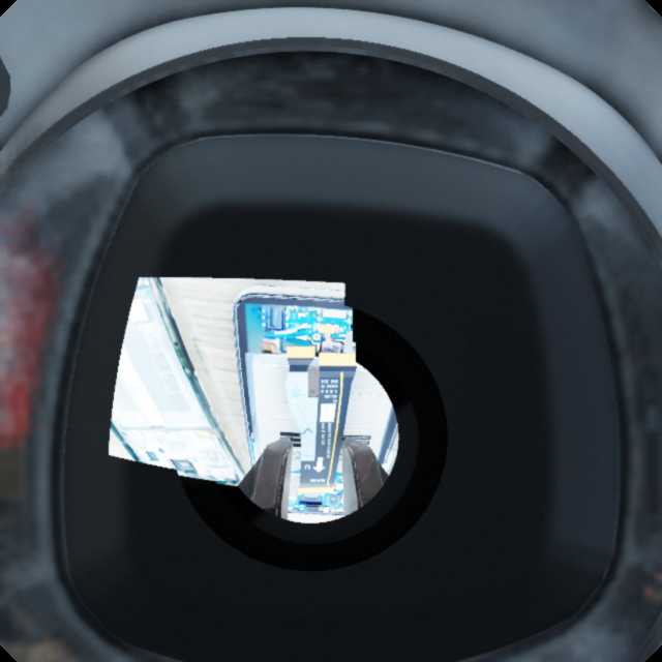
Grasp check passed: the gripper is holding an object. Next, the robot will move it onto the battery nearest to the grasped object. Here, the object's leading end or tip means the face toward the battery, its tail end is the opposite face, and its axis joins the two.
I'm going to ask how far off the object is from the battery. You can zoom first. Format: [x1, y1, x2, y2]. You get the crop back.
[200, 320, 470, 590]
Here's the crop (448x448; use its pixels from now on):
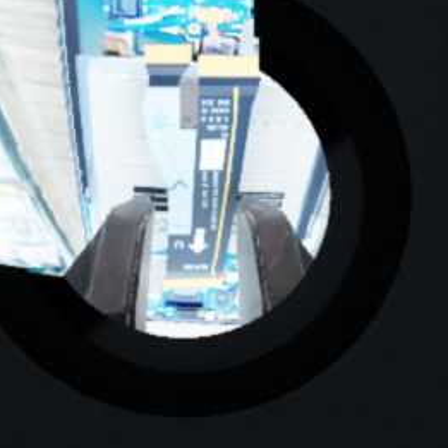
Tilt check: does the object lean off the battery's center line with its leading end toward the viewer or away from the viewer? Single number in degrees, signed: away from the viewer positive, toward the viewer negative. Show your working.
If it were straight, the object would be seen about 50° from end-on
It's seen about 50° from end-on
Its tail end leans 50 - 50 = 0°
So: 0
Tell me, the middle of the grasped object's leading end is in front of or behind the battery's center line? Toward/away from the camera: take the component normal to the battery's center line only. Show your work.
Leading end at (201, 195), battery at (203, 177)
Gap along the axis ≈ 10.3 mm
Pushed straight on, it lands at (202, 166)
Its miss has a component of 10.8 px toward the viewer
Scale that way ≈ 2.46 px/mm
Offset = 10.8 / 2.46 = 4.4 mm
So: in front
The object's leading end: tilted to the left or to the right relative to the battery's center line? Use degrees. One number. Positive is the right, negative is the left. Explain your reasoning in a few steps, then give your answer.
Leading end at (201, 195)
10 mm back along its center line: (202, 226)
If it were straight, that would be at (201, 226)
The difference has a component of 1.1 px to the right
At about 4.14 px/mm, that's 1.1 / 4.14 = 0.3 mm
Its tail end leans asin(0.3 / 10) = 2° that way, so its leading end points to the left
So: -2
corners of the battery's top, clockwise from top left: (84, 70), (335, 82), (289, 249), (105, 242)
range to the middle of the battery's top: 14.6 cm
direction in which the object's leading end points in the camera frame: [-0.04, -0.51, 0.86]
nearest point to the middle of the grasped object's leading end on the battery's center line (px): (203, 206)
